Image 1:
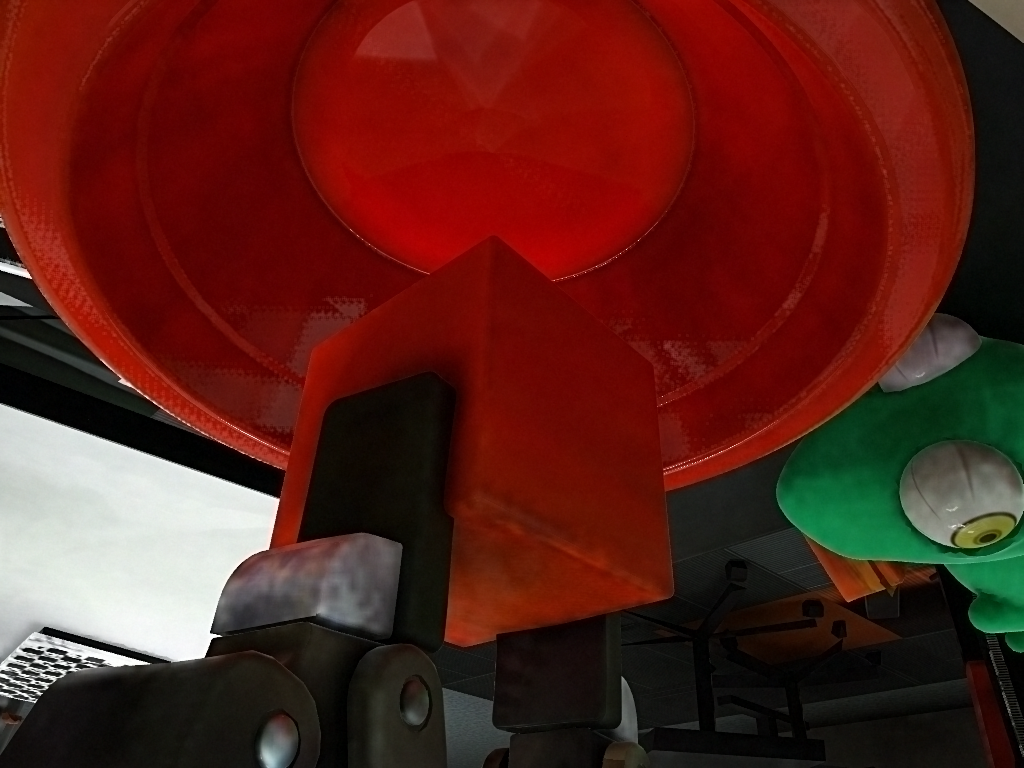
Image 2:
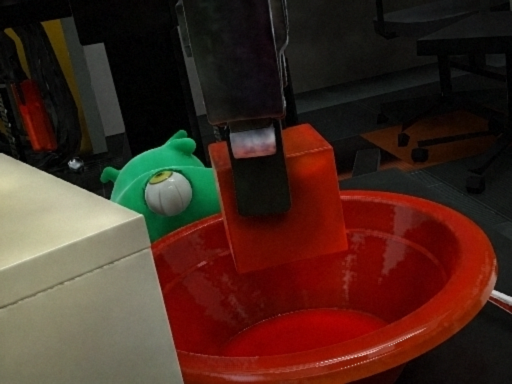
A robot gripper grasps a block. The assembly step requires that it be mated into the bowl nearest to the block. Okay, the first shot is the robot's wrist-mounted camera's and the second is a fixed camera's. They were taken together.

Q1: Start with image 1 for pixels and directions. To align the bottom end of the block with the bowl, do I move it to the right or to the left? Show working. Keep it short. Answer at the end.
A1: Leading end at (483, 354), bowl at (480, 314)
Gap along the axis ≈ 8.4 mm
Pushed straight in, it lands at (486, 320)
Its miss has a component of 6.3 px to the right
Scale that way ≈ 5.11 px/mm
Offset = 6.3 / 5.11 = 1.2 mm
So: Left
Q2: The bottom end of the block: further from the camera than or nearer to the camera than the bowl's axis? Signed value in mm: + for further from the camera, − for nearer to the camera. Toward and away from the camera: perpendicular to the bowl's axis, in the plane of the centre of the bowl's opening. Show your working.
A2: Image 1: leading end at (483, 354), bowl at (480, 314)
Image 2: leading end at (284, 243), bowl at (287, 262)
Let g be the gap along the axis, d the offset away from image 1's camera, and s the offset to the right in image 1
s ≈ 1.2 mm
In image 1 it looks 7.5 mm out along the axis: 0.77 g + 0.64 d = 7.5
In image 2 it looks 0.1 mm across the axis (right is positive): 0.64 d - 0.77 s = 0.1
Solving: g = 8.4 mm, d = 1.6 mm
So: +1.6
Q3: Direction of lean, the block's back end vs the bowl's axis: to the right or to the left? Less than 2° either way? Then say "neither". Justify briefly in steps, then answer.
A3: Leading end at (483, 354)
30 mm back along its center line: (475, 497)
If it were straight, that would be at (472, 496)
The difference has a component of 2.4 px to the right
At about 5.93 px/mm, that's 2.4 / 5.93 = 0.4 mm
Its back end leans asin(0.4 / 30) = 1° that way, so its leading end points to the left
So: neither
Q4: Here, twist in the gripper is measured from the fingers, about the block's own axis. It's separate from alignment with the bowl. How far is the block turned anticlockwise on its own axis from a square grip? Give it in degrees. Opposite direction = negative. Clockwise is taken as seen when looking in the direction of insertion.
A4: +11
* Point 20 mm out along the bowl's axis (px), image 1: (473, 399)
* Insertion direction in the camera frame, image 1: [0.04, -0.82, 0.57]
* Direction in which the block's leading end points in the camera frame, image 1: [0.03, -0.82, 0.57]
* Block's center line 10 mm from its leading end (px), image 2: (280, 223)
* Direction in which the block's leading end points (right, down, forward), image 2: [0.18, 0.93, 0.31]
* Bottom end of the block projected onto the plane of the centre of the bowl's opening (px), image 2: (287, 260)
